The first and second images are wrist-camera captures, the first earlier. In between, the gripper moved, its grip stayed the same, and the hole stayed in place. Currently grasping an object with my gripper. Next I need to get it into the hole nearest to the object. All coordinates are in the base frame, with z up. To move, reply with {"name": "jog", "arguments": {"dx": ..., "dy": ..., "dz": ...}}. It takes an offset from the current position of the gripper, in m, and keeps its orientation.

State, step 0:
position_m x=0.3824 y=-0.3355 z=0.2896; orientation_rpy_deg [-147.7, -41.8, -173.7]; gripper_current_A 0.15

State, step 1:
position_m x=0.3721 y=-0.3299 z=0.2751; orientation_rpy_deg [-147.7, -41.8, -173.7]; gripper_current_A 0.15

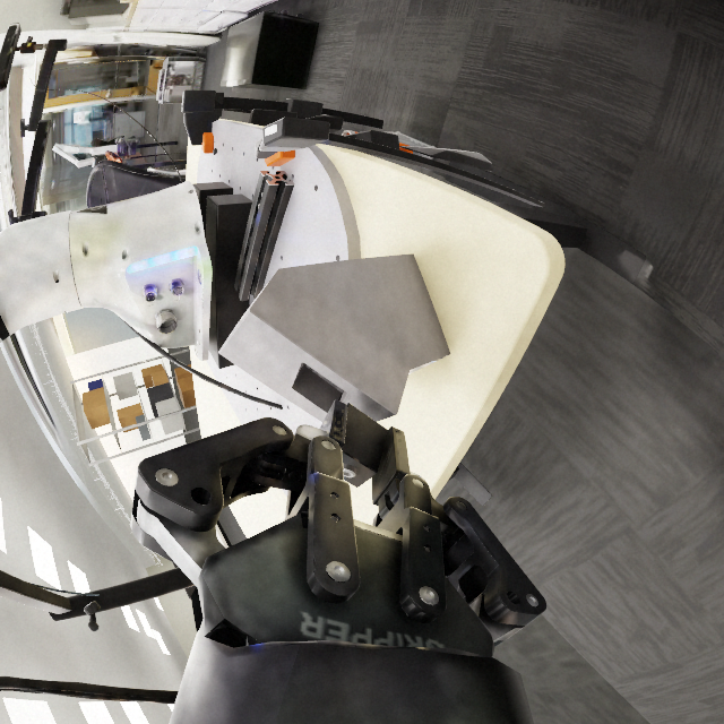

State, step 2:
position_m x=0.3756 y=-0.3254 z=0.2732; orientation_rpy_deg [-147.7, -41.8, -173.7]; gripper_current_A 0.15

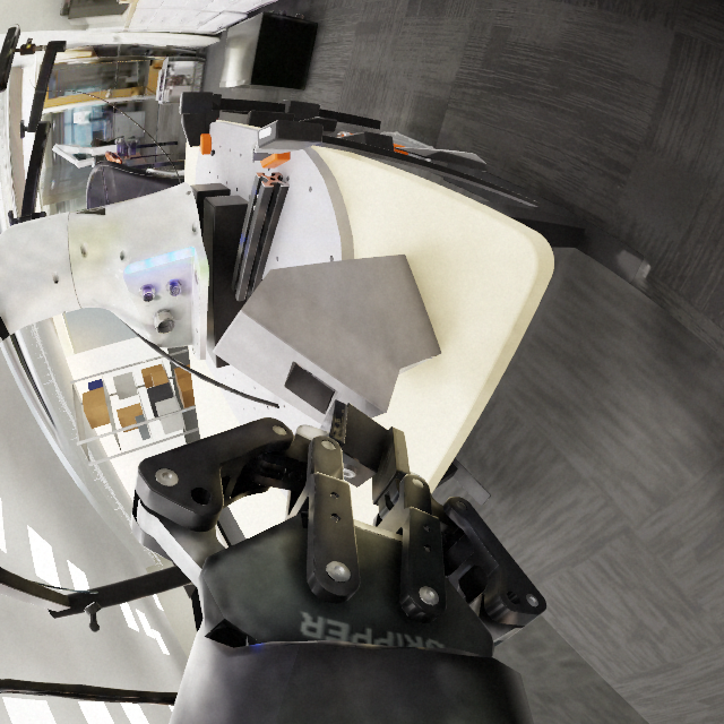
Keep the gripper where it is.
{"name": "jog", "arguments": {"dx": 0.0000, "dy": 0.0000, "dz": 0.0000}}
